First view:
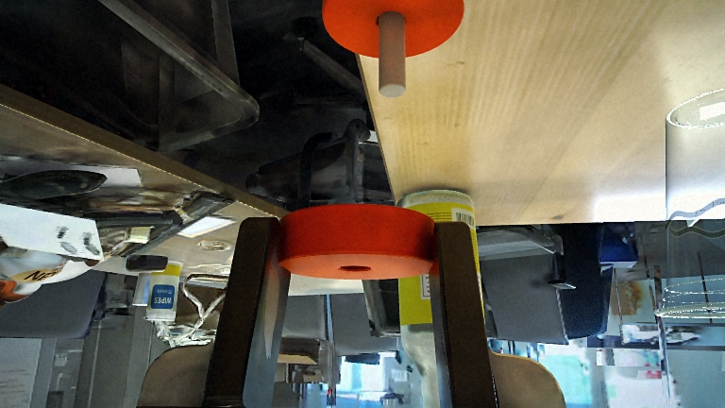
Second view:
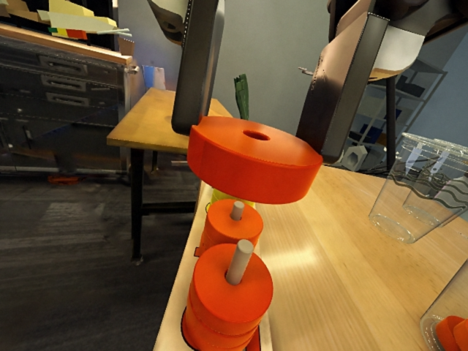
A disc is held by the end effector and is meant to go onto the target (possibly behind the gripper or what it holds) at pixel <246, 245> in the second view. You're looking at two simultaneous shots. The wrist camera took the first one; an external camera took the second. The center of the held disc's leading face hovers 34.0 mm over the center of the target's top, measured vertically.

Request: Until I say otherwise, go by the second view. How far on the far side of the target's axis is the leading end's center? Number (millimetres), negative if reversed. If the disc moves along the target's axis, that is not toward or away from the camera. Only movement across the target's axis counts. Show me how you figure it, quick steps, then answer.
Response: The second view: leading end at (248, 167), target at (246, 245)
The first view: leading end at (357, 225), target at (392, 92)
Let g be the gap along the axis, d the offset away from the second view's camera, and s the offset to the right in the second view
s ≈ -8.2 mm
In the second view it looks 21.0 mm out along the axis: 0.7 g + 0.71 d + 0.05 s = 21.0
In the first view it looks 30.3 mm out along the axis: 0.87 g - 0.47 d + 0.13 s = 30.3
Solving: g = 34.2 mm, d = -3.5 mm
So: -3.5
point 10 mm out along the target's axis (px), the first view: (393, 128)
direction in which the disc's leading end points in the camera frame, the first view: [0.01, -0.96, 0.29]
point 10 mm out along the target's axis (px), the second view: (253, 227)
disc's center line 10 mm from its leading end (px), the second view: (257, 136)
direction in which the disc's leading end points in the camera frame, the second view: [-0.23, 0.86, 0.46]
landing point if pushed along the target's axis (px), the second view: (224, 244)
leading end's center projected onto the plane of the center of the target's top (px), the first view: (357, 95)
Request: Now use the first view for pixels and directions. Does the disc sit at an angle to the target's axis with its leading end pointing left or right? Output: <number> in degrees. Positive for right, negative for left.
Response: 0
